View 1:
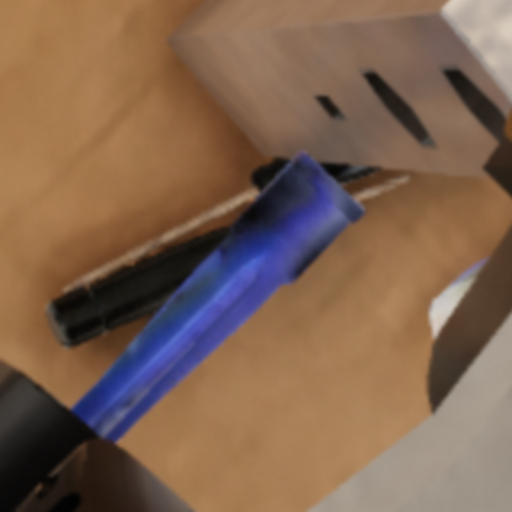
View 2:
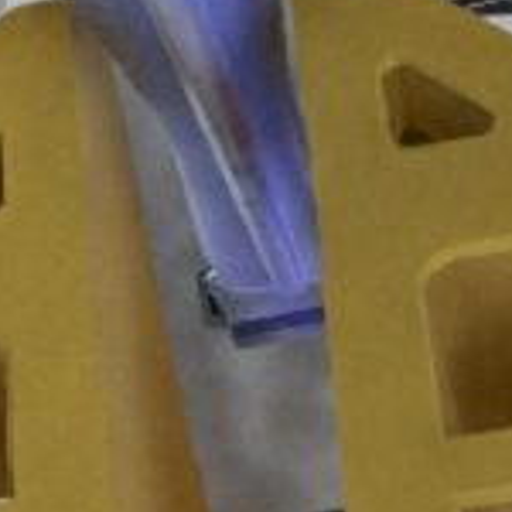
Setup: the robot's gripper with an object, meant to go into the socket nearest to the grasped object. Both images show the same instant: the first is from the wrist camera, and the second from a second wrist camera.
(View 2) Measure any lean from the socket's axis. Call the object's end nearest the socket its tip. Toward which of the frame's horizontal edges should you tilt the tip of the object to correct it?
Toward the top edge
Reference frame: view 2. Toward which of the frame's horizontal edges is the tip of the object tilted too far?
Toward the bottom edge
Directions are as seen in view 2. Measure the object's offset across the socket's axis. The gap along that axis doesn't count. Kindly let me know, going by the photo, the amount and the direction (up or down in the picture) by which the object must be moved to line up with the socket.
Up, 1.9 mm
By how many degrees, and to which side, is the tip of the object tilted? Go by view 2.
8° to the right
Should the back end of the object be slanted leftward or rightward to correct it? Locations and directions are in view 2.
It should be slanted rightward.
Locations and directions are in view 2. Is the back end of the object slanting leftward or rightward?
It slants leftward.
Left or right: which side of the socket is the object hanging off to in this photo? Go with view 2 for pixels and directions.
right
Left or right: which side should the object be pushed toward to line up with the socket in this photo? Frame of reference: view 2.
left
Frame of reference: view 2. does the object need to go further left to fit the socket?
yes
